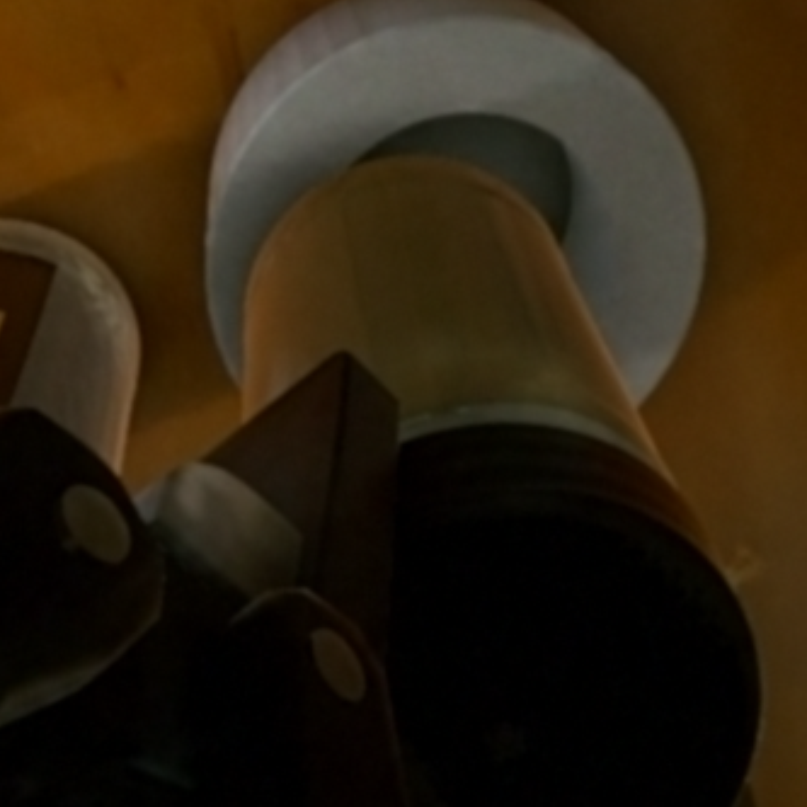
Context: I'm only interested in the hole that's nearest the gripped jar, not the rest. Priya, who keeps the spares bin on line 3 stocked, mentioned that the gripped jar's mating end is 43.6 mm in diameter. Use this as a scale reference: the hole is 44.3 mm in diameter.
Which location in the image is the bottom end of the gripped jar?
[407, 301]
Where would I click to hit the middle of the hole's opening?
[466, 263]
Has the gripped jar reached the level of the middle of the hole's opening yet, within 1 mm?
No
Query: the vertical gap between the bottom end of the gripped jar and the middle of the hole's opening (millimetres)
4.8 mm
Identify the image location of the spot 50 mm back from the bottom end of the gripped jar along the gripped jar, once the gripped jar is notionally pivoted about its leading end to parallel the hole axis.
[459, 470]
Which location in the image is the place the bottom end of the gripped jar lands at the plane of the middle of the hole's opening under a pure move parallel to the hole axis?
[404, 289]
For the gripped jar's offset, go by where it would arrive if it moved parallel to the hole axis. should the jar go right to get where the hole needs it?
yes
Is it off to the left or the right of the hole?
left
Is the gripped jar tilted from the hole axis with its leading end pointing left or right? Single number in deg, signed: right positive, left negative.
2
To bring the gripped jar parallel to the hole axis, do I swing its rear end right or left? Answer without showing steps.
Right
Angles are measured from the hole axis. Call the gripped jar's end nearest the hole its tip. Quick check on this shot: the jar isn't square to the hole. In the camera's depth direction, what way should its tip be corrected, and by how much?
Away from the camera, 2°
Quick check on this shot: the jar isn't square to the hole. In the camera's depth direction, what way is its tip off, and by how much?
Toward the camera, 2°
